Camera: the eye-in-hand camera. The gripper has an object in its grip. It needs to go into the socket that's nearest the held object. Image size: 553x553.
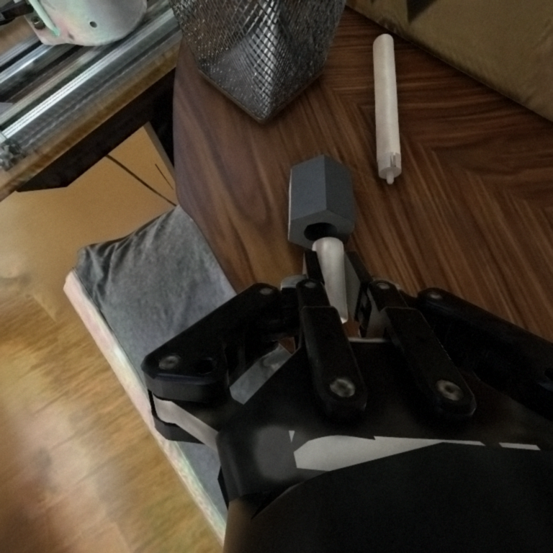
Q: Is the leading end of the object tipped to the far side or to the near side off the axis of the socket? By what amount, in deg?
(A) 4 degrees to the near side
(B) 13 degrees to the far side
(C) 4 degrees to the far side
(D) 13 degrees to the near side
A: A
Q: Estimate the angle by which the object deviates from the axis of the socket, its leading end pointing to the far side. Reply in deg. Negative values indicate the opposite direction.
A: -4
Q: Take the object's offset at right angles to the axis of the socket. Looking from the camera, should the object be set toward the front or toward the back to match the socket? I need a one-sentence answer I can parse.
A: It should be set toward the front.
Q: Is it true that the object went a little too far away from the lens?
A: Yes
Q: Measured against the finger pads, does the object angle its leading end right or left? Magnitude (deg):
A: 0 degrees
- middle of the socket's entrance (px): [320, 232]
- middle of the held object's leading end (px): [327, 243]
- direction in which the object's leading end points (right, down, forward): [0.02, -0.92, 0.39]
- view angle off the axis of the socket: 55 degrees
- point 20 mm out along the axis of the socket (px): [321, 263]
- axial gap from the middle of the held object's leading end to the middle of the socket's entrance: 2 mm
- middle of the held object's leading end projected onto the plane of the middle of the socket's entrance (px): [326, 240]
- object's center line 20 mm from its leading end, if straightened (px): [328, 274]
